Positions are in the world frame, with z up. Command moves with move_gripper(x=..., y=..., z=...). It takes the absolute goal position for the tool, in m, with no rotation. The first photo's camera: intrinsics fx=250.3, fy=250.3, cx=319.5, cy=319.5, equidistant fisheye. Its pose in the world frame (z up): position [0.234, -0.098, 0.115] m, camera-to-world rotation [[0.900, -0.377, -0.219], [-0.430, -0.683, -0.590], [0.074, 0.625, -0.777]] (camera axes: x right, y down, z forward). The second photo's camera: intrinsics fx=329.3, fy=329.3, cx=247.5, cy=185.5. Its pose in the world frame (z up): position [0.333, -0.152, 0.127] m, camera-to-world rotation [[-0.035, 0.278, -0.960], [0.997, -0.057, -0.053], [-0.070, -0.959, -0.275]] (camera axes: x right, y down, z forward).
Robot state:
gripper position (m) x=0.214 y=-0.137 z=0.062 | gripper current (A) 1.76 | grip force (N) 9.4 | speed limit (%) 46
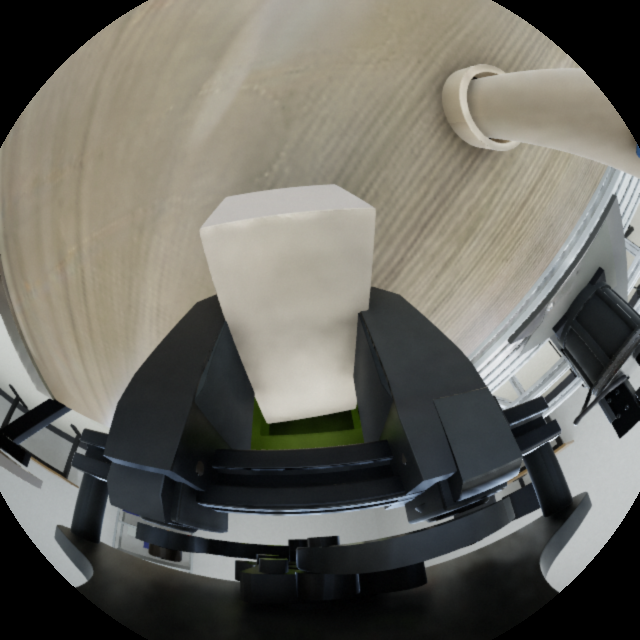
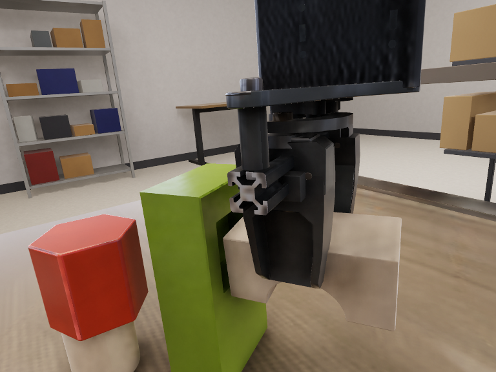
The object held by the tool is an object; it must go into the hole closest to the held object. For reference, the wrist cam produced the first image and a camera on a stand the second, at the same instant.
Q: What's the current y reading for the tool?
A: -0.137 m

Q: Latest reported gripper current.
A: 1.76 A

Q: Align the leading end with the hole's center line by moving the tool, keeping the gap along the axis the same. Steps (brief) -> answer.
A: Now at x=0.214 y=-0.137 z=0.062
Move by x=0.001 y=0.000 z=0.003
x: 0.214 + 0.001 = 0.215
y: -0.137 + 0.000 = -0.137
z: 0.062 + 0.003 = 0.065
So: move_gripper(x=0.215, y=-0.137, z=0.065)
